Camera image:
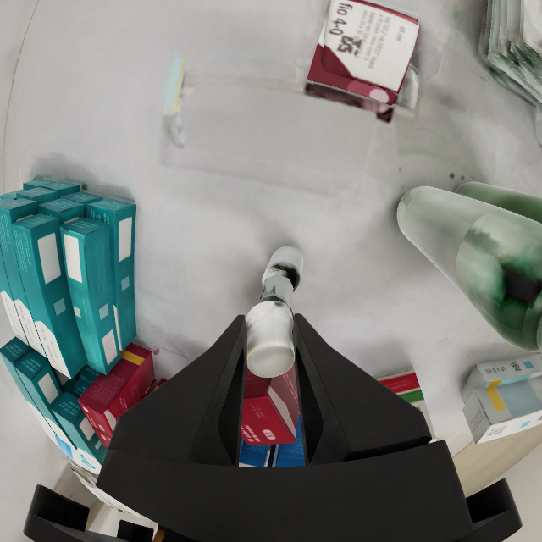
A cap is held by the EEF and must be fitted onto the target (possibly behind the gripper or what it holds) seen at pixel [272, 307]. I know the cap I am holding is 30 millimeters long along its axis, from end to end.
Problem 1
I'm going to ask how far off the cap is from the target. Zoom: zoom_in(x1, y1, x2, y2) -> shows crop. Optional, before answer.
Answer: zoom_in(220, 250, 360, 390)
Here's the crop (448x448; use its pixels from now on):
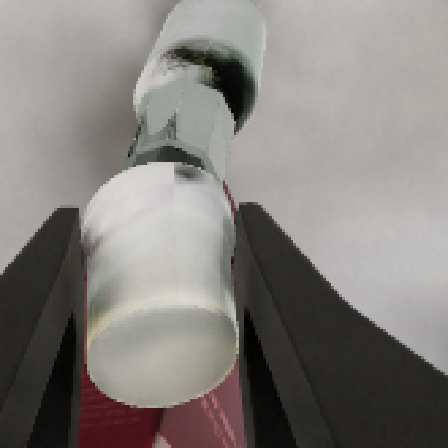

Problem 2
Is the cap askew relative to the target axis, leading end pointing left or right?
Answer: Left

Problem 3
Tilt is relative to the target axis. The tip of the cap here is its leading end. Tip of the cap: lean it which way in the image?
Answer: Right

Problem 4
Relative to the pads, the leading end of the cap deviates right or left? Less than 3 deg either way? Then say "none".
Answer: none

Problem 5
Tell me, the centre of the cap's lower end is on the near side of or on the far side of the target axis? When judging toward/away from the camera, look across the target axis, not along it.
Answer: Near side

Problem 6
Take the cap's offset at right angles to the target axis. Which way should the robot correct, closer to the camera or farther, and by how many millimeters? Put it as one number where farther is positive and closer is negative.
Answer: +3.7 mm
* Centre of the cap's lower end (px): (156, 220)
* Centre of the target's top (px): (169, 183)
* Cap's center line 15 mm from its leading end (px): (158, 284)
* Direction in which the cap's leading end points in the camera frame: [-0.03, -0.40, 0.92]

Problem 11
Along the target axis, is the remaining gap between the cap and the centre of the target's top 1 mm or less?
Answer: No
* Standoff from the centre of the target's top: 16.8 mm
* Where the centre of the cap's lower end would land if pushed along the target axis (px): (173, 164)
